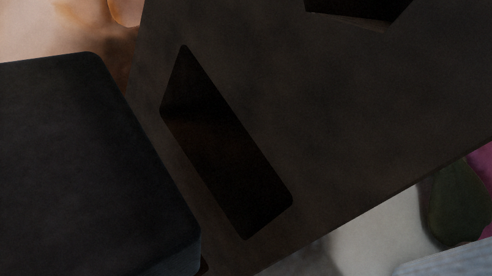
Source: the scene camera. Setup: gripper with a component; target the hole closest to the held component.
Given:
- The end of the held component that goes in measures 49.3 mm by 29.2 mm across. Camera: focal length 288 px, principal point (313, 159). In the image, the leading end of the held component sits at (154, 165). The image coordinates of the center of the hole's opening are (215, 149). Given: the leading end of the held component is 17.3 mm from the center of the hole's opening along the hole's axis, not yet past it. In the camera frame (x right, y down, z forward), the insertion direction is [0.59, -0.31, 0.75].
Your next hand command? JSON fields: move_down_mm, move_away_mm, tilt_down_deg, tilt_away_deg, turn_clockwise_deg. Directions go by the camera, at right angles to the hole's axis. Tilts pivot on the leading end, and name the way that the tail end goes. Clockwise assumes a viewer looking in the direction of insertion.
{"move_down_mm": 1.1, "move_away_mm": 1.1, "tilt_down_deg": -2, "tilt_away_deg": -14, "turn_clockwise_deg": 8}
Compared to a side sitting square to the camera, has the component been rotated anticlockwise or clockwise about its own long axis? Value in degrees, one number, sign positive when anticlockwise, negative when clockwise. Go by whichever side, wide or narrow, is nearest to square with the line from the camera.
31
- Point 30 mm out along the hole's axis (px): (91, 192)
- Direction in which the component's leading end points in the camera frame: [0.74, -0.38, 0.56]
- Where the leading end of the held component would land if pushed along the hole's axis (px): (216, 145)
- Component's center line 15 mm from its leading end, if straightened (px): (77, 190)
